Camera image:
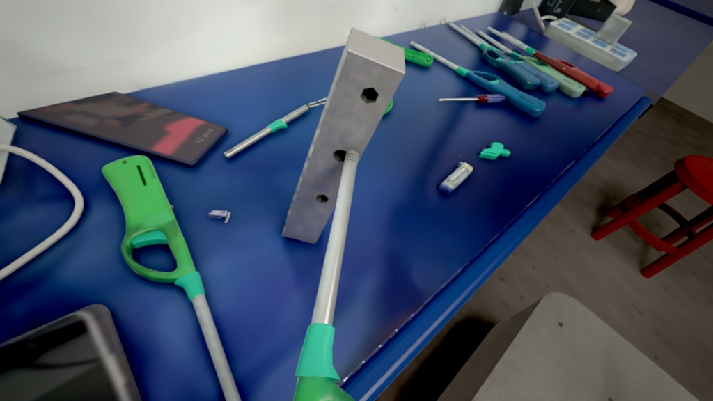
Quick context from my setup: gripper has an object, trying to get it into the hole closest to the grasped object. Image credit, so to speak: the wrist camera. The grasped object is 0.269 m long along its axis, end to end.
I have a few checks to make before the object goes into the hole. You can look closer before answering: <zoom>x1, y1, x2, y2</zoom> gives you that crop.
<zoom>320, 120, 420, 220</zoom>
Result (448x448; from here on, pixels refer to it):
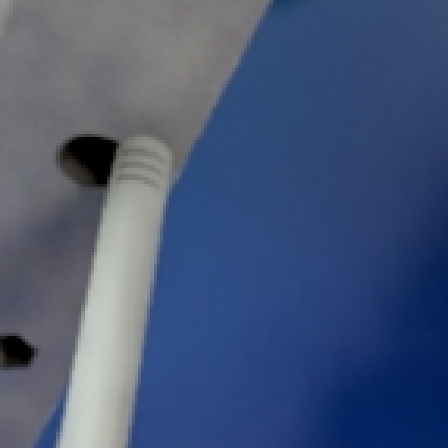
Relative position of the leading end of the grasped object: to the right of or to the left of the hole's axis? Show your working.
Leading end at [145, 149], hole at [97, 161]
Gap along the axis ≈ 2.9 mm
Pushed straight in, it lands at [147, 136]
Its miss has a component of 46.2 px right
Scale that way ≈ 6.9 px/mm
Offset = 46.2 / 6.9 = 6.7 mm
Final answer: Right
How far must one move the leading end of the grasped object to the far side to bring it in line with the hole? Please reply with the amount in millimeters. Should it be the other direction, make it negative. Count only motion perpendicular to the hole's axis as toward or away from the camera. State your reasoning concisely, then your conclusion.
Leading end at [145, 149], hole at [97, 161]
Gap along the axis ≈ 2.9 mm
Pushed straight in, it lands at [147, 136]
Its miss has a component of 31.4 px to the near side
Scale that way ≈ 5.16 px/mm
Offset = 31.4 / 5.16 = 6.1 mm
Final answer: 6.1
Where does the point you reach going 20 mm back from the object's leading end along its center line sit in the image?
[131, 251]
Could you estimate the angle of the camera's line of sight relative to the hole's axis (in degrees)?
42
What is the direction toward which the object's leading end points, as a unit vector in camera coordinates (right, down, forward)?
[0.09, -0.78, 0.62]
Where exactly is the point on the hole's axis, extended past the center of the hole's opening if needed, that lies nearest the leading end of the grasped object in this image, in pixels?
[95, 174]
